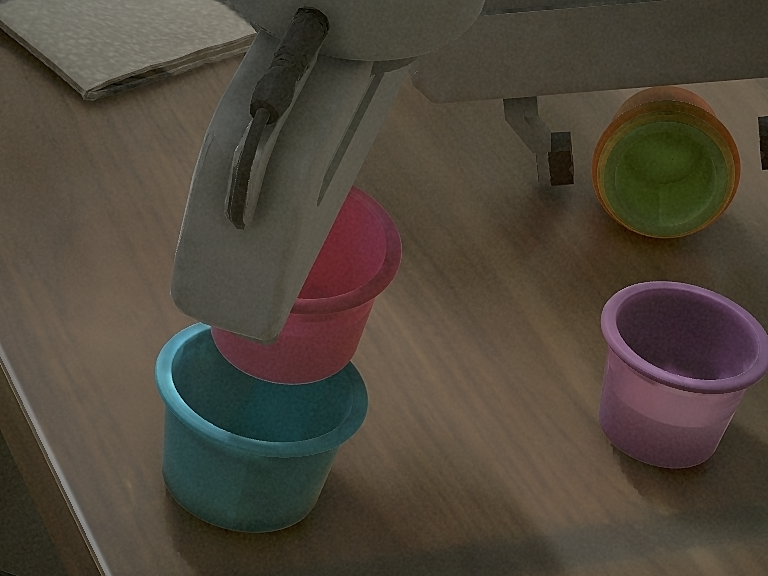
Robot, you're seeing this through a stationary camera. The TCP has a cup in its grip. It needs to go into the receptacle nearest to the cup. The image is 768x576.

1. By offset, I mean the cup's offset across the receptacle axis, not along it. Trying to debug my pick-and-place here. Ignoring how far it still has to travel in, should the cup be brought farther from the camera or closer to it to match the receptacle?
Closer
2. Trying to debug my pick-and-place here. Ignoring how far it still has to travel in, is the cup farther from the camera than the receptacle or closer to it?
Farther
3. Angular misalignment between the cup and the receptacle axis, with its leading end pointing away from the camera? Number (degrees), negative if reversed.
8
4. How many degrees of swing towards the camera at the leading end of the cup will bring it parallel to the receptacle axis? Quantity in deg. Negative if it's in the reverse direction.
8
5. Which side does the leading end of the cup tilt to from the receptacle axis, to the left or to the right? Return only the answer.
right
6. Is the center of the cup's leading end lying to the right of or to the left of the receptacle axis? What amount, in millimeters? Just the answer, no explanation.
right, 3.3 mm
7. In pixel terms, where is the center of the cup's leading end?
(284, 332)
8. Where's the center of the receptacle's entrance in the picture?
(263, 381)
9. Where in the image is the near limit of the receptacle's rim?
(249, 437)
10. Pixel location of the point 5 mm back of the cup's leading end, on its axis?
(285, 322)
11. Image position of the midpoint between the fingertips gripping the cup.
(295, 249)
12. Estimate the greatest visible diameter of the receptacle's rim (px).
185 px
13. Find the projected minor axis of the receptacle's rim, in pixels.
113 px
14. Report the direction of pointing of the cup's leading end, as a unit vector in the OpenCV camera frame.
[-0.13, 0.72, 0.68]
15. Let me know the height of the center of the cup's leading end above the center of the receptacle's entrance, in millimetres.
6.9 mm
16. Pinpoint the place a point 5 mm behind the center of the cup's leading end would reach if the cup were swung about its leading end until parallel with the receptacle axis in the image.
(286, 321)
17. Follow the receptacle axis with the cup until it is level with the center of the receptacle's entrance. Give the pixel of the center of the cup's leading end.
(280, 348)
